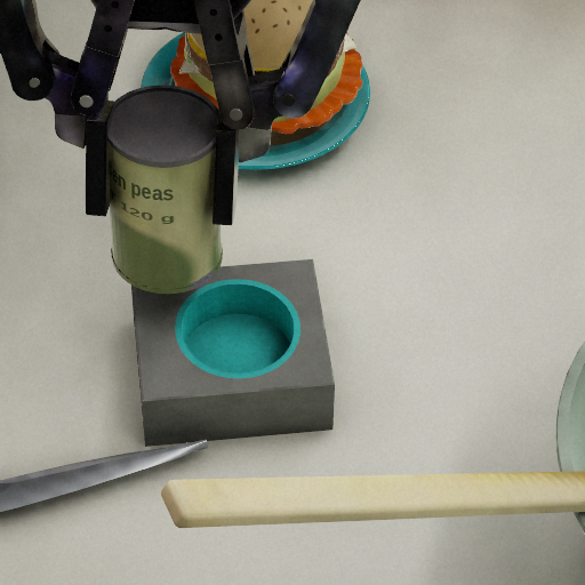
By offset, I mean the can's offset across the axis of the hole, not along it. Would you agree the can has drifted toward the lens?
No
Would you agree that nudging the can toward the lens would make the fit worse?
No
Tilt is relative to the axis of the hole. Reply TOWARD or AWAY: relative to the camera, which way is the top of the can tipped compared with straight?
AWAY
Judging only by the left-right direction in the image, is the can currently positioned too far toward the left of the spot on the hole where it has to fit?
Yes
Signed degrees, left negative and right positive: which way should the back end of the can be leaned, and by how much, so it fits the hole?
-2°
